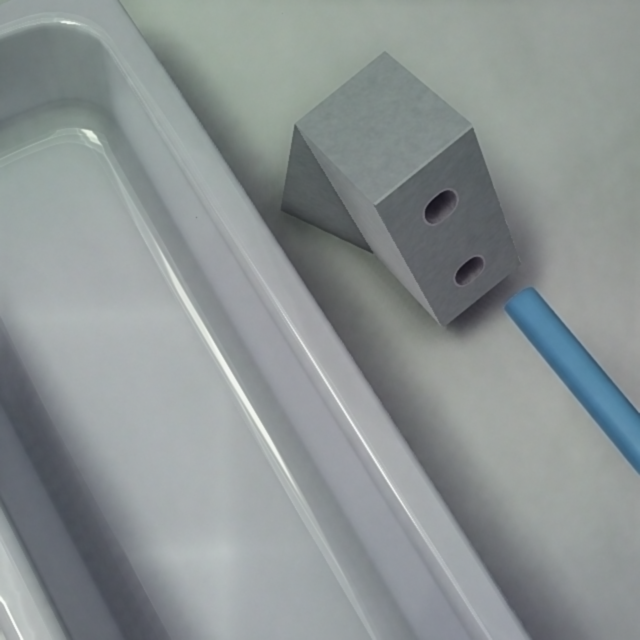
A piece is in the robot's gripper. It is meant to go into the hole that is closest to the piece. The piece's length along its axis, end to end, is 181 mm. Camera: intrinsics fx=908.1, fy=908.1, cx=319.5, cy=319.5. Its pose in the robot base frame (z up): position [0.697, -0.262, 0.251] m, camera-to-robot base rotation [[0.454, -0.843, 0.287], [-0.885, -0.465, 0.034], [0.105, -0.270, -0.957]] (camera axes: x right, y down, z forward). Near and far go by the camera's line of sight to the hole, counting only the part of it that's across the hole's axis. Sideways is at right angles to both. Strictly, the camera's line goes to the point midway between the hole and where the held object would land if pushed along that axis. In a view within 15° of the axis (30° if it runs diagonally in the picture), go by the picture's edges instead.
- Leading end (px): [518, 298]
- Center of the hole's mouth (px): [440, 207]
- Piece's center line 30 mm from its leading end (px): [611, 411]
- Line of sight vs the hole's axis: 55°
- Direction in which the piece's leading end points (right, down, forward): [-0.47, -0.71, 0.52]
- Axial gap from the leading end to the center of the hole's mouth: 35.6 mm
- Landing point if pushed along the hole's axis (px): [418, 201]
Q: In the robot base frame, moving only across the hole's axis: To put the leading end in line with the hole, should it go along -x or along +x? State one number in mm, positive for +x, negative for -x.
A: 3.9
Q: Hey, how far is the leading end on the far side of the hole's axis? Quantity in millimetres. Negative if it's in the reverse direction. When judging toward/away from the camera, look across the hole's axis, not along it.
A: -8.1
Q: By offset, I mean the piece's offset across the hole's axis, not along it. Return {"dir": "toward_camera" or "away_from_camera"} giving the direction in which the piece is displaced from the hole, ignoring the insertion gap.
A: {"dir": "toward_camera"}
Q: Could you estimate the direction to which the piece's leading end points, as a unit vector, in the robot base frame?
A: [0.54, 0.76, -0.35]
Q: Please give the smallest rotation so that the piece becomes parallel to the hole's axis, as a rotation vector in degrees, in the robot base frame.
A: [-3, 4, 4]
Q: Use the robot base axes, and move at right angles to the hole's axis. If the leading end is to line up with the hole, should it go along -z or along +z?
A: -z
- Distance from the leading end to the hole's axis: 8.5 mm
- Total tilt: 6°
